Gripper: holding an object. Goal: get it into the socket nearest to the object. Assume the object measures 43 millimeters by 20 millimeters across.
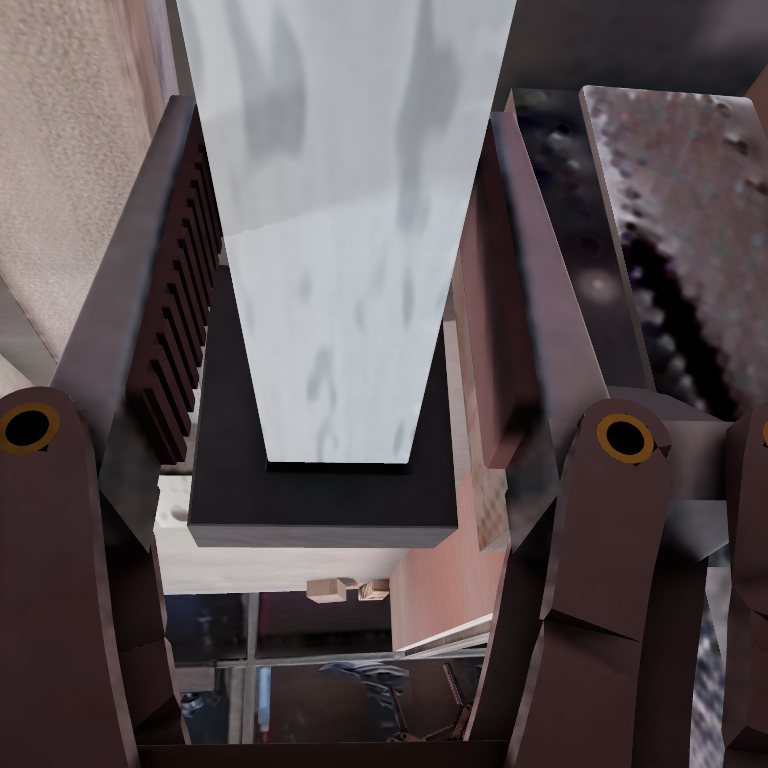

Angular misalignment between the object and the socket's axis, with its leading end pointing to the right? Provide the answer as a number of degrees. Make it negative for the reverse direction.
7
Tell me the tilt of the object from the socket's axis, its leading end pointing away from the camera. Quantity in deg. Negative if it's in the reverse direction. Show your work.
Leading end at (339, 434)
50 mm back along its center line: (341, 340)
If it were straight, that would be at (359, 363)
The difference has a component of 17.4 px further from the camera
At about 3.55 px/mm, that's 17.4 / 3.55 = 4.9 mm
Its tail end leans asin(4.9 / 50) = 6° that way, so its leading end points nearer to the camera
Answer: -6
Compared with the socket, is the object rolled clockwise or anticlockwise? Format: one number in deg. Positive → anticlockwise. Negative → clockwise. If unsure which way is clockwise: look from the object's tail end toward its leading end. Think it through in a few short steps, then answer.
Across its leading end, its midline runs from (270, 433) to (406, 435)
Matched to the socket, that would run from (270, 434) to (406, 434)
So it's rolled about 1° clockwise
Answer: -1
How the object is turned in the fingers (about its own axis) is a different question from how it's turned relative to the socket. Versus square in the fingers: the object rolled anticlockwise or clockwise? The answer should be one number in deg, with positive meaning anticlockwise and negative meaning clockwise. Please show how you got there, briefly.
Across its leading end, its midline runs from (270, 433) to (406, 435)
Square in the fingers, that would run from (270, 433) to (406, 435)
So it's rolled about 0°
Answer: 0
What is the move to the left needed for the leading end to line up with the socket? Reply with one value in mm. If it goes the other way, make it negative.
-0.7
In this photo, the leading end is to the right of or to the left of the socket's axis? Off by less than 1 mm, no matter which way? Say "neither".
neither
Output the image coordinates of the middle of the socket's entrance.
(340, 438)
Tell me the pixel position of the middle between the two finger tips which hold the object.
(344, 155)
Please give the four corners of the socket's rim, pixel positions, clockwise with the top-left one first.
(269, 401), (409, 407), (412, 475), (265, 471)
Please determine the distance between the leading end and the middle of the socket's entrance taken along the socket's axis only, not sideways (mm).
4.0 mm
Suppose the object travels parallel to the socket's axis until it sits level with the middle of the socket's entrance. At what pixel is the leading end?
(338, 438)
